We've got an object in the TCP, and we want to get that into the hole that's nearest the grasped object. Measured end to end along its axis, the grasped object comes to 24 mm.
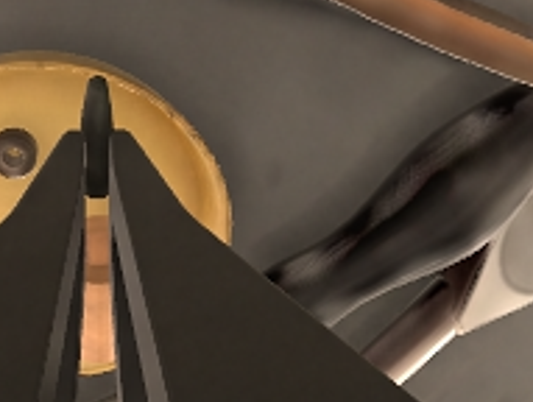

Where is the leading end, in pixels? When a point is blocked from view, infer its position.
[96, 190]

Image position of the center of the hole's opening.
[99, 248]

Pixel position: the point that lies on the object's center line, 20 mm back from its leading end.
[96, 100]

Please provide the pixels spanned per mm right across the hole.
5.3

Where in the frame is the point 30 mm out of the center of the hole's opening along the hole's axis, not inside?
[97, 123]

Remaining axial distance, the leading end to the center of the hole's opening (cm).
1.88 cm

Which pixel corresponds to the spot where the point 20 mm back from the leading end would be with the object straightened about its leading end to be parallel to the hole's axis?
[95, 93]

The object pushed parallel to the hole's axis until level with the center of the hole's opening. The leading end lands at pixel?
[97, 263]

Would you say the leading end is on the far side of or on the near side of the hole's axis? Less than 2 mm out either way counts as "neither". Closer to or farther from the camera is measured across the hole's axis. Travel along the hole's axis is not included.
Near side

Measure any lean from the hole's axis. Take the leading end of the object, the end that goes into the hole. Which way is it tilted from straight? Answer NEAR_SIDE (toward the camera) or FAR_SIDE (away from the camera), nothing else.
FAR_SIDE

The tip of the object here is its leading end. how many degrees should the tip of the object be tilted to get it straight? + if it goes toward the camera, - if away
+5°
